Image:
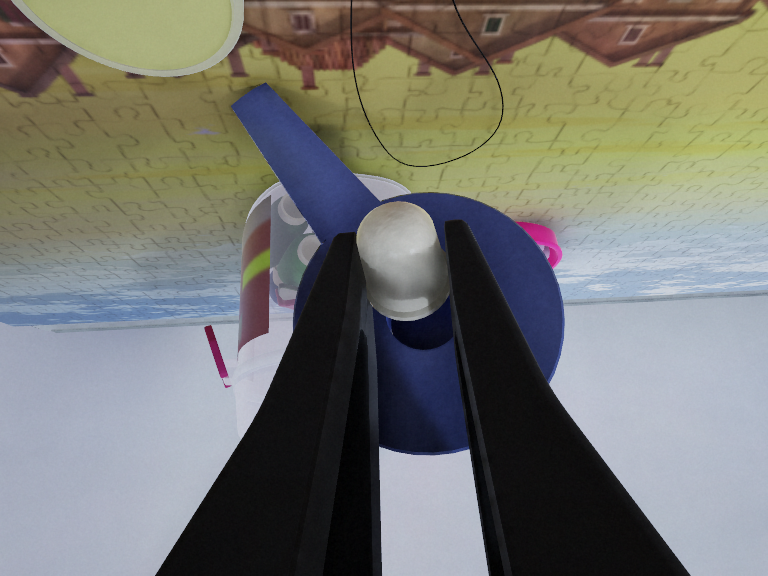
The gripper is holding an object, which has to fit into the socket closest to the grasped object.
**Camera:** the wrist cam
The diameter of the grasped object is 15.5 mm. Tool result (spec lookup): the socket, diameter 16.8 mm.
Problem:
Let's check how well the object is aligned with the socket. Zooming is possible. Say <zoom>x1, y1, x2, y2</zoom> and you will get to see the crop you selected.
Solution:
<zoom>330, 170, 530, 370</zoom>
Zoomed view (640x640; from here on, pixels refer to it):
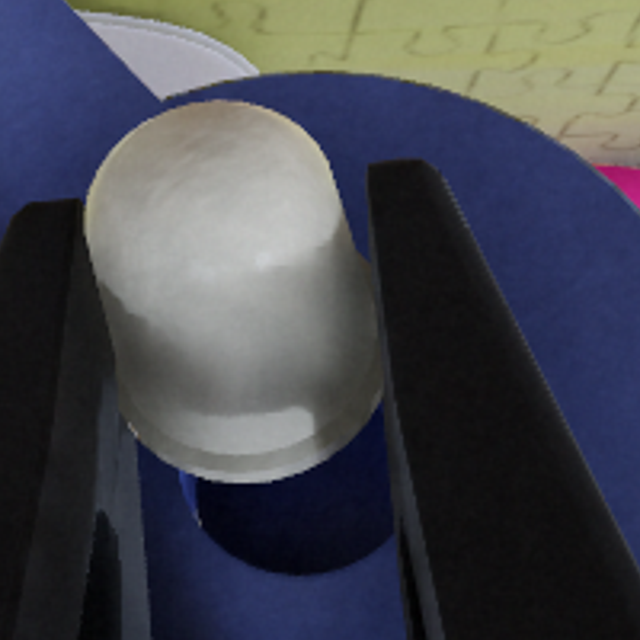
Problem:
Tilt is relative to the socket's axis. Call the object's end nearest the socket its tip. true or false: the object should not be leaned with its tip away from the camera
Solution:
false
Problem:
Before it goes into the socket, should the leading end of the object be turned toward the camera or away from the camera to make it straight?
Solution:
away
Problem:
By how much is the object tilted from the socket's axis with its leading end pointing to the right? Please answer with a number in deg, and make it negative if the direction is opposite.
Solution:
1
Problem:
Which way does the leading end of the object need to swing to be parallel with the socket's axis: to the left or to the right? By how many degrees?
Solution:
1° left
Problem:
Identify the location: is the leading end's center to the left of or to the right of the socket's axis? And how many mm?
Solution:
2 mm left
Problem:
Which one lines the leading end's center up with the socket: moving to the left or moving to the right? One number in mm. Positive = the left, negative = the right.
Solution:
-2
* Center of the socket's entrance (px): x=299, y=454
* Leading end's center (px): x=249, y=349
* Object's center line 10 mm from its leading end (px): x=222, y=261
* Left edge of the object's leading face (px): x=110, y=381
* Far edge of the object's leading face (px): x=222, y=228
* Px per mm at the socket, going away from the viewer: 14.1
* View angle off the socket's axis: 15°
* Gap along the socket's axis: 23 mm
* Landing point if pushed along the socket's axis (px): x=276, y=458
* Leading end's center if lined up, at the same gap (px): x=277, y=342
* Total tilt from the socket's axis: 7°
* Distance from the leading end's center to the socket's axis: 2 mm
